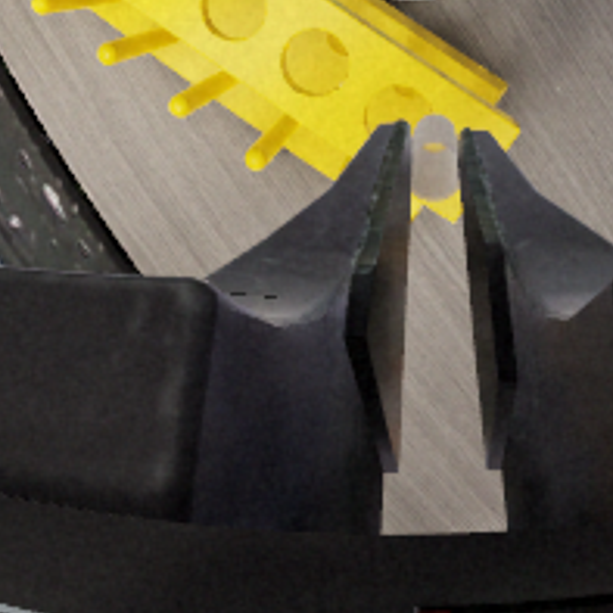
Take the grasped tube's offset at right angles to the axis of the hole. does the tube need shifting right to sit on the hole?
no

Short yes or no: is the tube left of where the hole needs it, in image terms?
No

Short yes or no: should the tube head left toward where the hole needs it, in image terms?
Yes

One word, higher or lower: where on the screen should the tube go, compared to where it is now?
lower

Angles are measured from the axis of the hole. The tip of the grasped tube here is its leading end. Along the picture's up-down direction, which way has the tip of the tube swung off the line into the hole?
Downward

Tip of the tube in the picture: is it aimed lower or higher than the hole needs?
lower
